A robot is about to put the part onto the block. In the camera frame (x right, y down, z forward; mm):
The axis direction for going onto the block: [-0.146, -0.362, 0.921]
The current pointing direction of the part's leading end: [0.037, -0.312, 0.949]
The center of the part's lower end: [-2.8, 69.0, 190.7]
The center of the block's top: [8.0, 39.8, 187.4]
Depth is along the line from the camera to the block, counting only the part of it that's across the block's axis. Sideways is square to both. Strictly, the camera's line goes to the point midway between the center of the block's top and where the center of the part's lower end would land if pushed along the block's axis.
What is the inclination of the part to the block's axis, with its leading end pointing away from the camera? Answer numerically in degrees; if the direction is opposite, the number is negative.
5.5
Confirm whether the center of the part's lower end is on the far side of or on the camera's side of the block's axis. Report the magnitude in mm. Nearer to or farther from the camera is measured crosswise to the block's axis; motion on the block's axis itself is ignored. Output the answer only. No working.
far side, 25 mm
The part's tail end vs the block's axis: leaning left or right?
left
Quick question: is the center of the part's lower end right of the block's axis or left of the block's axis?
left
